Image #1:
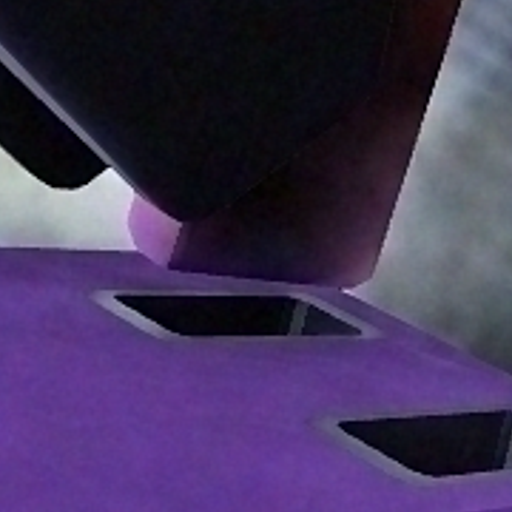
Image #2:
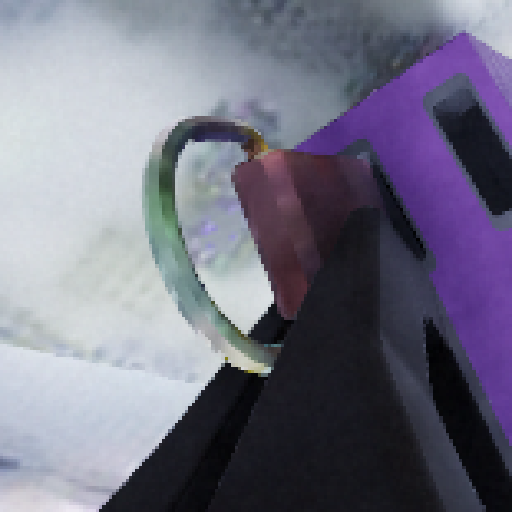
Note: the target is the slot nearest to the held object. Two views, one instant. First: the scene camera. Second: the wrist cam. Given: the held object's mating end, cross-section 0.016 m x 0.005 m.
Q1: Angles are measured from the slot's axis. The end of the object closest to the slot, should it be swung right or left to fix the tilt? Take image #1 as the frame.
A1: It should be swung right.

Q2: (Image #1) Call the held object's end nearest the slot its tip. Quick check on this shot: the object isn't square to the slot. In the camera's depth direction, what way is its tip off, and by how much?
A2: Away from the camera, 2°

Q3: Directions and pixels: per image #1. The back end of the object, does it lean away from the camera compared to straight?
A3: No
